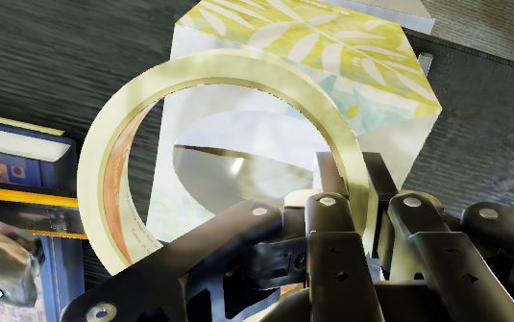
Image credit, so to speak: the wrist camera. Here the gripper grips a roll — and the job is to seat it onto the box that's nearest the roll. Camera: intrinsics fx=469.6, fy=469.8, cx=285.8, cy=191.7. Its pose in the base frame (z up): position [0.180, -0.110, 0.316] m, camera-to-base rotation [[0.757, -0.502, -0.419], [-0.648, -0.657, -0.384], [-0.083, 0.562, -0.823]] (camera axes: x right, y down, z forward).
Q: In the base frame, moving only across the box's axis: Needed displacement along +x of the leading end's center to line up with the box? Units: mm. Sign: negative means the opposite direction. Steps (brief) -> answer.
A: Move right ≈ 17.3 mm, along [0.58, -0.81, 0.00]
Move to the far side ≈ 20.4 mm, along [-0.81, -0.58, 0.00]
x: 17.3 × 0.58 + 20.4 × -0.81 = -6.5 mm
Answer: -6.5
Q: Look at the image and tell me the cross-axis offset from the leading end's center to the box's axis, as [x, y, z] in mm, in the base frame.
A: [-6.6, -26.0, 0.0]
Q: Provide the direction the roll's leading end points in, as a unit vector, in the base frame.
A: [-0.22, -0.13, -0.97]
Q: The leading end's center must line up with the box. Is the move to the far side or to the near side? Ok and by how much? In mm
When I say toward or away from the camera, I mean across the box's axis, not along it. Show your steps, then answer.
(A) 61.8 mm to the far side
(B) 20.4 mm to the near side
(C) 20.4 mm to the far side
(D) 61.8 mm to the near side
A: Leading end at [231, 180], box at [274, 180]
Gap along the axis ≈ 38.0 mm
Pushed straight on, it lands at [246, 133]
Its miss has a component of 38.9 px to the near side
Scale that way ≈ 1.91 px/mm
Offset = 38.9 / 1.91 = 20.4 mm
Answer: C
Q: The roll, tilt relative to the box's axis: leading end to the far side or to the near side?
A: far side
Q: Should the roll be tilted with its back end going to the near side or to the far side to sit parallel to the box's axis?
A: far side
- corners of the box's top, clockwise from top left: [174, 24], [443, 109], [346, 291], [142, 236]
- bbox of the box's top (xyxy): [142, 24, 443, 291]
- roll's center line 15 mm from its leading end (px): [226, 194]
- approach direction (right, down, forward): [0.08, -0.56, 0.82]
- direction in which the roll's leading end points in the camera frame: [0.00, -0.35, 0.94]
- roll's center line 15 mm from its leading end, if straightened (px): [223, 204]
